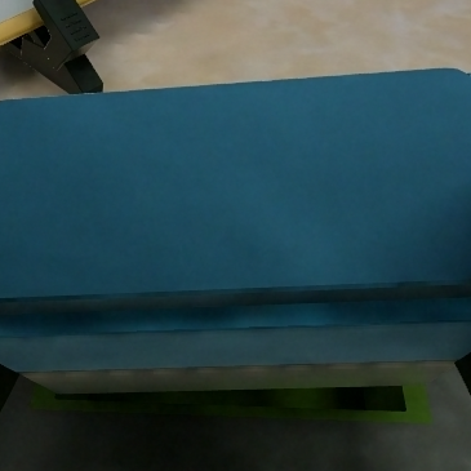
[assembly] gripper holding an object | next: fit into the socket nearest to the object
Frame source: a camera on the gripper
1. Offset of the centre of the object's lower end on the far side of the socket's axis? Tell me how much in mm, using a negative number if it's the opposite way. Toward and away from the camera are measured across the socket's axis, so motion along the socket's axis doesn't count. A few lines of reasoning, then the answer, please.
Bottom at (233, 302), socket at (229, 331)
Gap along the axis ≈ 11.6 mm
Pushed straight in, it lands at (231, 337)
Its miss has a component of 6.2 px closer to the camera
Scale that way ≈ 4.22 px/mm
Offset = 6.2 / 4.22 = 1.5 mm
Answer: -1.5
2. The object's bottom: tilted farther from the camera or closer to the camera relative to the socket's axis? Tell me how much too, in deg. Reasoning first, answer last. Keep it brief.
Bottom at (233, 302)
30 mm back along its center line: (226, 231)
If it were straight, that would be at (242, 175)
The difference has a component of 48.4 px closer to the camera
At about 5.18 px/mm, that's 48.4 / 5.18 = 9.3 mm
Its rear end leans asin(9.3 / 30) = 18° that way, so its bottom points farther from the camera
Answer: Farther, 18°
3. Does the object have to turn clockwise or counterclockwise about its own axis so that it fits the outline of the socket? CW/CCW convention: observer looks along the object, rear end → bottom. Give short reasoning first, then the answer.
Across its bottom, its midline runs from (62, 309) to (414, 295)
Matched to the socket, that would run from (63, 303) to (415, 302)
So it's rolled about 2° counterclockwise
Answer: Clockwise
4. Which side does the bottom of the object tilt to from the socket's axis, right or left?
Right
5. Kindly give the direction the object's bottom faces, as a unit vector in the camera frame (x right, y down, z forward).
[0.10, 0.31, 0.95]
